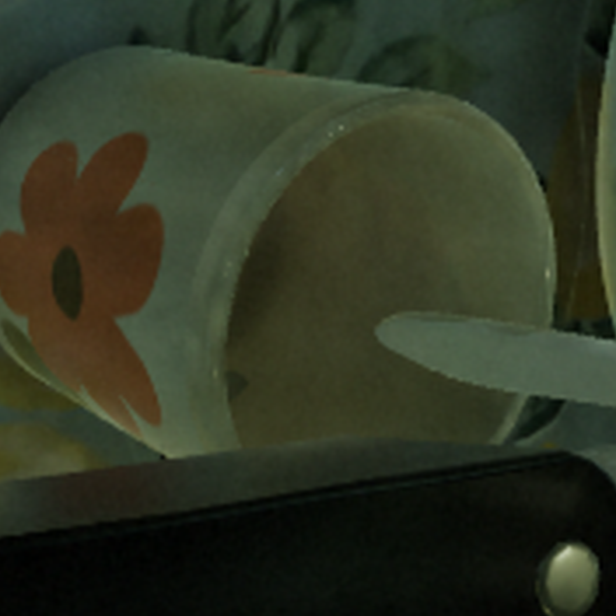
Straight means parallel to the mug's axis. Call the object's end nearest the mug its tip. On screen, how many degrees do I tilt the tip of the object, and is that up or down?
5°, up
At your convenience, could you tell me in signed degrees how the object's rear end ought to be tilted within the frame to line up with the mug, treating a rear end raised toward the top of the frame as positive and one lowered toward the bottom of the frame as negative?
-5°
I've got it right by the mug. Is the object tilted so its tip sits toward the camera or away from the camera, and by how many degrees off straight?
Tip away from the camera, 17°
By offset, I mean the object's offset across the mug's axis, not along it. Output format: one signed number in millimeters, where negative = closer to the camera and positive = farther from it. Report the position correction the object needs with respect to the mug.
13
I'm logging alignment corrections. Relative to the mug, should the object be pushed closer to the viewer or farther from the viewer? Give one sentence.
It should be pushed farther from the viewer.
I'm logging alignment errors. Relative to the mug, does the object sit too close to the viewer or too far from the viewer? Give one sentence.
It sits too close to the viewer.
